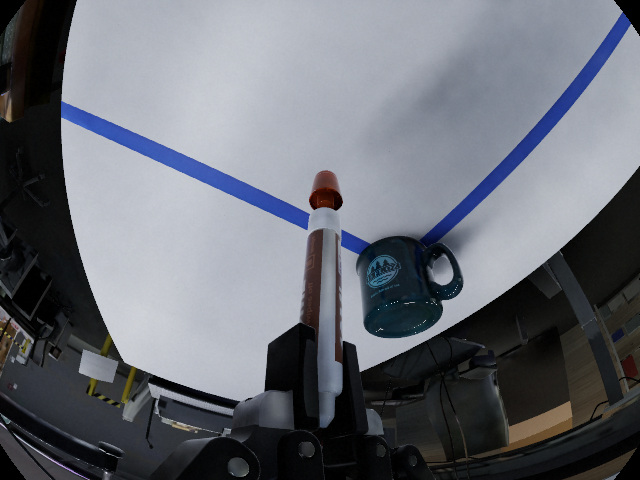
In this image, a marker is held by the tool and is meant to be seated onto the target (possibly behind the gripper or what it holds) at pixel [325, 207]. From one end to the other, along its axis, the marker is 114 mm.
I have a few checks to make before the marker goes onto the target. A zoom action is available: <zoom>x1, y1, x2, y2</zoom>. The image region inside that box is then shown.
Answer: <zoom>280, 160, 380, 260</zoom>
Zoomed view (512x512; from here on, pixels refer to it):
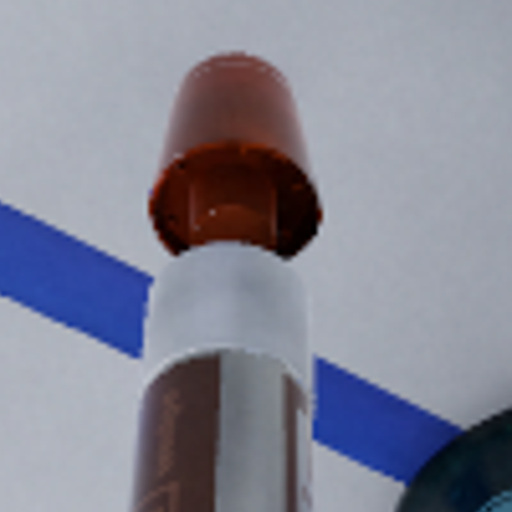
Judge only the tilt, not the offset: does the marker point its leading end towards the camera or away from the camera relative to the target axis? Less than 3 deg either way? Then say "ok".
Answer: ok
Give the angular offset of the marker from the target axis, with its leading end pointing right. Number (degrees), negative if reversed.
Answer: +1
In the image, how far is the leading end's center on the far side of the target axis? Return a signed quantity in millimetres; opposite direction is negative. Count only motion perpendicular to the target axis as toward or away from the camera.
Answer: +8.2
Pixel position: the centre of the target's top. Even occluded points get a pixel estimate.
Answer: (232, 241)
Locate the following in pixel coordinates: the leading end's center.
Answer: (229, 305)
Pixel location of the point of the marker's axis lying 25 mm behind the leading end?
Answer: (222, 475)
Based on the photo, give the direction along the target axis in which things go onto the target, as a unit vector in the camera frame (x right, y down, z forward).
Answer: [0.03, -0.69, 0.72]
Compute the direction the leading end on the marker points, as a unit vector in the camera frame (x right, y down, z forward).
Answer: [0.04, -0.70, 0.71]
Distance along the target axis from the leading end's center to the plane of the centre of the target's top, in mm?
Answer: 0.7 mm
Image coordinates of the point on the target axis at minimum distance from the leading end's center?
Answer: (232, 245)
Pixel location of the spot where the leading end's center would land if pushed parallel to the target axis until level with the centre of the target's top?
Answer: (229, 302)
